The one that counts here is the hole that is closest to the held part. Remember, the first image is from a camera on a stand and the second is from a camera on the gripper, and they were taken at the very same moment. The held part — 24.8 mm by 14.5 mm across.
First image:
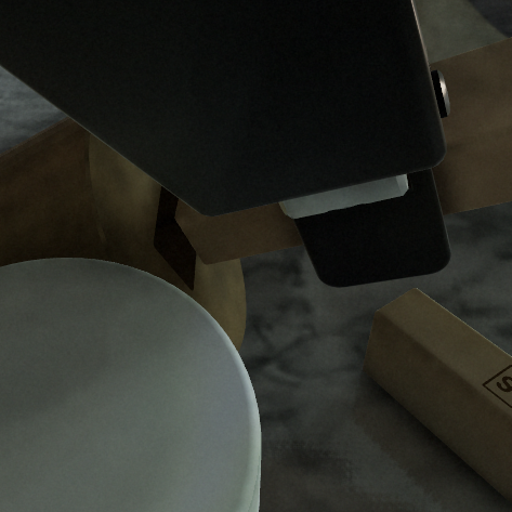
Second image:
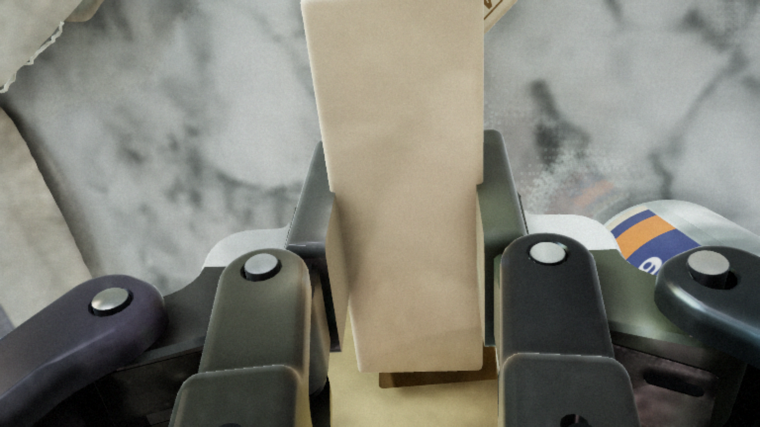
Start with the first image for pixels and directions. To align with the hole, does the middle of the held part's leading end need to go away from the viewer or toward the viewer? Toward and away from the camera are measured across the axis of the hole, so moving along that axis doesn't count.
Toward

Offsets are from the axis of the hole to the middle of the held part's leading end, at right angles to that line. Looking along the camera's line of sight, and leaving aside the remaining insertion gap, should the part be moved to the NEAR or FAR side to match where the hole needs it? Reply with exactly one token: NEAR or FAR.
NEAR

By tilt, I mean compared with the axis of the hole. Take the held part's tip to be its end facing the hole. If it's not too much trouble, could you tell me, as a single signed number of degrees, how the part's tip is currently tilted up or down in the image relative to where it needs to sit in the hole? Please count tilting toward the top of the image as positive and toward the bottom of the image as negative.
+7°

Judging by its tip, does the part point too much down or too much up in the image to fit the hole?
up

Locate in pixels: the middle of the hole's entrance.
(178, 225)

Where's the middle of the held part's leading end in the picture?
(196, 201)

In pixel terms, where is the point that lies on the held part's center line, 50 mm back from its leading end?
(467, 128)

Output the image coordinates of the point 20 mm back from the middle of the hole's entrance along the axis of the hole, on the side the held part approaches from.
(266, 191)

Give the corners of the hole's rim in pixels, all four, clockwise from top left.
(164, 164), (199, 209), (193, 292), (152, 245)

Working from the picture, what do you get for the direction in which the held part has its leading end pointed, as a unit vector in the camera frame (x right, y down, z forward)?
[-0.83, 0.22, 0.52]

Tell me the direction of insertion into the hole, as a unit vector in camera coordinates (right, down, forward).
[-0.79, 0.33, 0.51]

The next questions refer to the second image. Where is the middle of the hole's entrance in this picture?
(437, 354)

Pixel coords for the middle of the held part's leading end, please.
(419, 346)

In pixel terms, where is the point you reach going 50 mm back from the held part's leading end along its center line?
(403, 133)

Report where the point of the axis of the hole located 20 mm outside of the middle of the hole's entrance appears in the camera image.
(426, 291)

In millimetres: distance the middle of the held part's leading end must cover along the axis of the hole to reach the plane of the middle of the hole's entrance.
5.2 mm

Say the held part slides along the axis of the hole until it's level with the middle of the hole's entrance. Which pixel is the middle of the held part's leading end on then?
(423, 361)

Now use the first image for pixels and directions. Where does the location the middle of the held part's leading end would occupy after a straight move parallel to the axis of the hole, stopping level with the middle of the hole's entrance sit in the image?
(175, 210)
